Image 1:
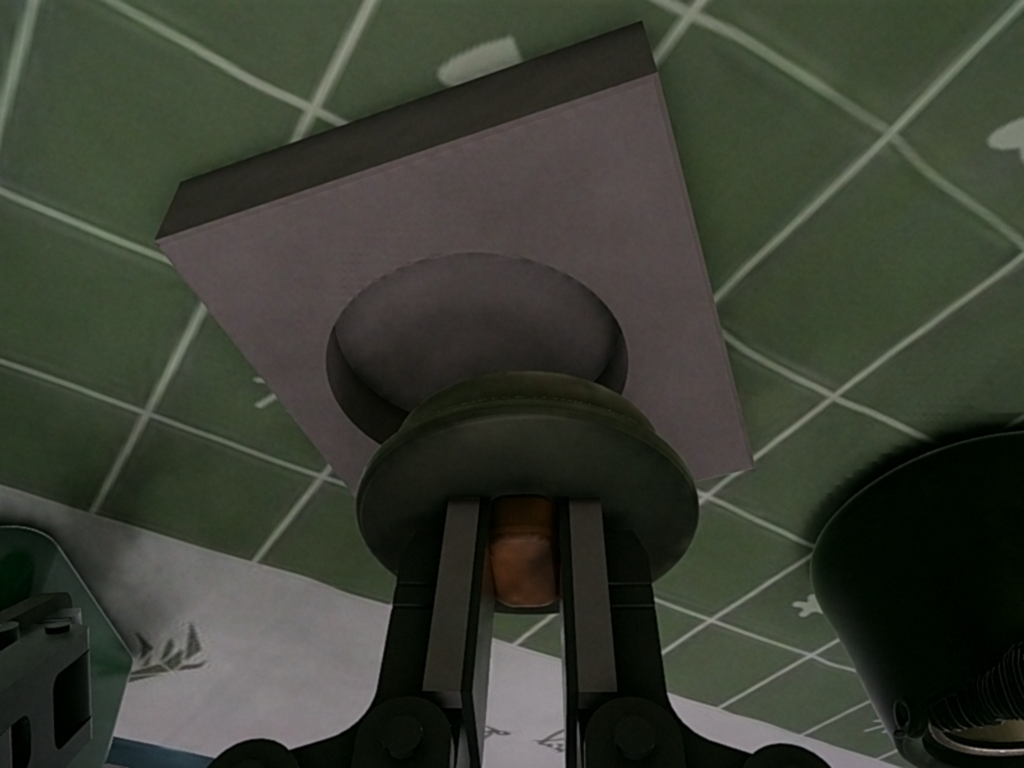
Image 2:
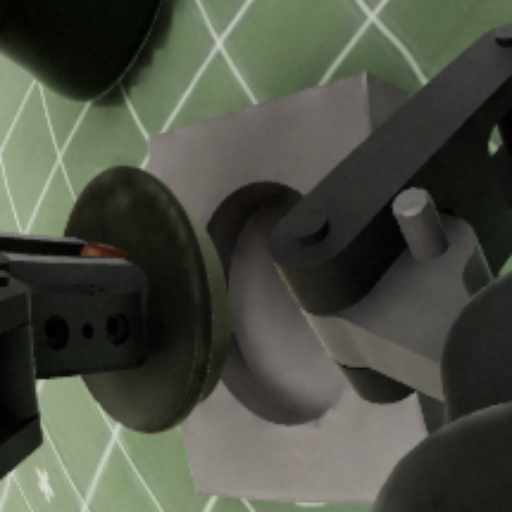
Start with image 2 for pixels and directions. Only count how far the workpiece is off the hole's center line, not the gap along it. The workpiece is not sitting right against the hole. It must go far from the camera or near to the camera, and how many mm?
Near to the camera, by 10.0 mm.
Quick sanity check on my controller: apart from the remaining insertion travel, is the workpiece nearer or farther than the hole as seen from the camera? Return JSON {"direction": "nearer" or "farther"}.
{"direction": "farther"}
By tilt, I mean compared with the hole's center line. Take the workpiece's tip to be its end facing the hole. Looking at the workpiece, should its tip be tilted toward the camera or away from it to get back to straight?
toward
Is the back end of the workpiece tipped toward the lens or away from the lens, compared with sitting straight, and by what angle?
Toward the lens, 2.5°
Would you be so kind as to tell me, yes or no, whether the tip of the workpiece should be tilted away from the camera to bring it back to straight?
No
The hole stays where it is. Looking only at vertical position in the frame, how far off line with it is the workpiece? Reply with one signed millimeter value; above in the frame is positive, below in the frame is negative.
-1.8 mm
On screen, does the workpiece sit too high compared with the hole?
No
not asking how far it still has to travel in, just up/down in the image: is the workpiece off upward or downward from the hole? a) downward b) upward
a
